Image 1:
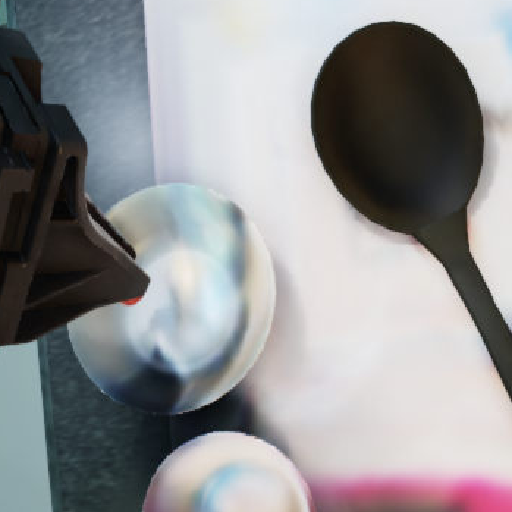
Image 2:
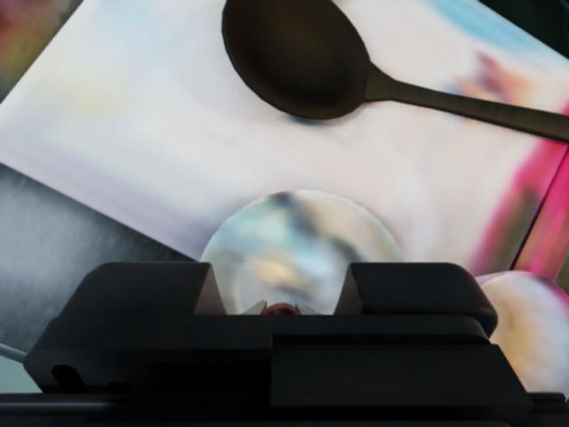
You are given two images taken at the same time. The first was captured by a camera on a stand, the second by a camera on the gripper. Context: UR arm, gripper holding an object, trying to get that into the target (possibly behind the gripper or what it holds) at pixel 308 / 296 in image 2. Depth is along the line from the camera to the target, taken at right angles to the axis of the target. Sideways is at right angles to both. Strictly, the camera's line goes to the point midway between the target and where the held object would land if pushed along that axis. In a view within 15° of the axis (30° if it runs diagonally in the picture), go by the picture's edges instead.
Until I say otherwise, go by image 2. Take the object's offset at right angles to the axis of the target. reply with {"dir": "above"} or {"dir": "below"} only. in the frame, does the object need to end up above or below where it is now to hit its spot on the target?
{"dir": "above"}

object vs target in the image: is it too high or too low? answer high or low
low

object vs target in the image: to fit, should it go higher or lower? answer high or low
high

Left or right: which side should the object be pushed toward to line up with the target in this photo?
right

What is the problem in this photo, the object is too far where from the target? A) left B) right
A

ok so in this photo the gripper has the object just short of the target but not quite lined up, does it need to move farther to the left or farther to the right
farther to the right
